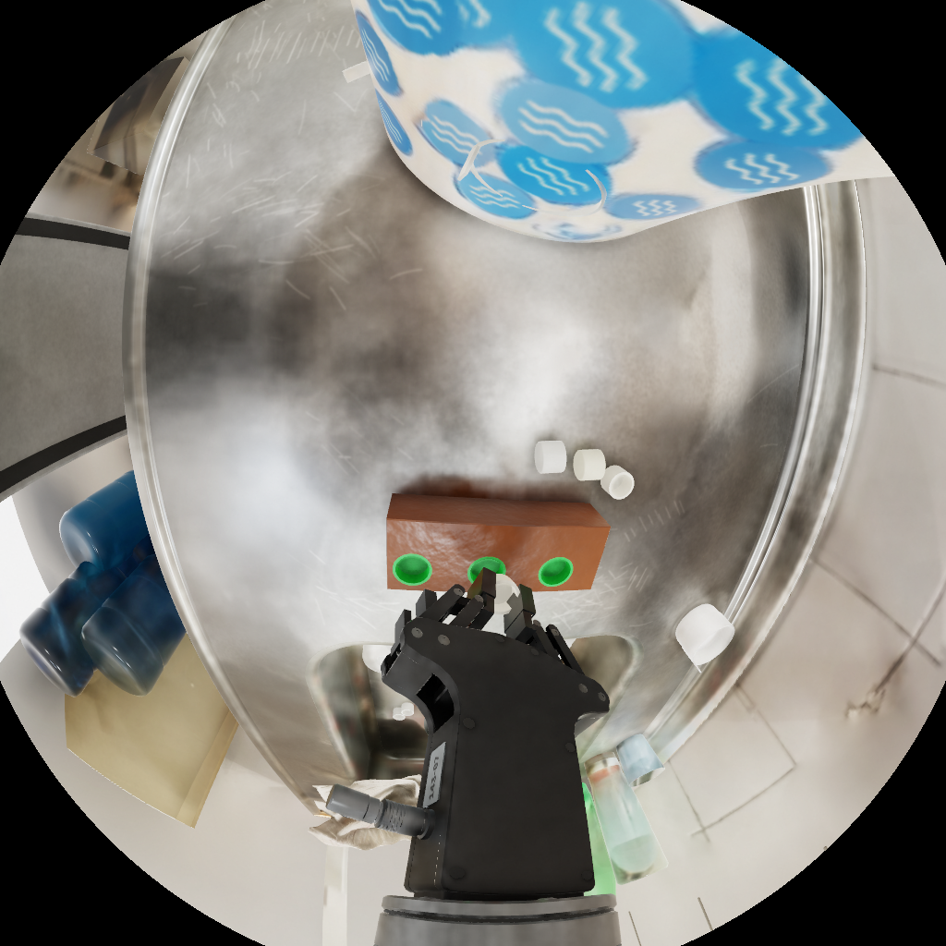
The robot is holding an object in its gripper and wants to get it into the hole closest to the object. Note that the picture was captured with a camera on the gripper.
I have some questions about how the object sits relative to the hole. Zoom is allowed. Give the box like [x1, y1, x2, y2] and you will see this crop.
[450, 540, 560, 650]
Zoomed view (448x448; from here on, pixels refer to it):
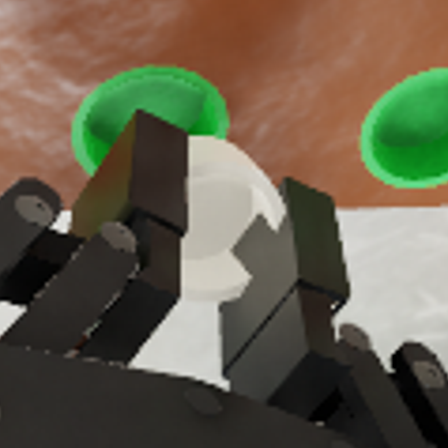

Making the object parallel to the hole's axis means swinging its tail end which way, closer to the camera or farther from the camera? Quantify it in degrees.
Farther, 21 degrees
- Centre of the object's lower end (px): x=192, y=201
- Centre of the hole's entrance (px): x=150, y=131
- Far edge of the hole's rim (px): x=163, y=181
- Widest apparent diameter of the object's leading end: 141 px
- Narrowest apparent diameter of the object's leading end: 129 px
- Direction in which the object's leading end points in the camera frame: [-0.12, 0.03, 0.99]
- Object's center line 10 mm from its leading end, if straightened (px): x=205, y=249
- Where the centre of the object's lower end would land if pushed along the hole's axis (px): x=171, y=124
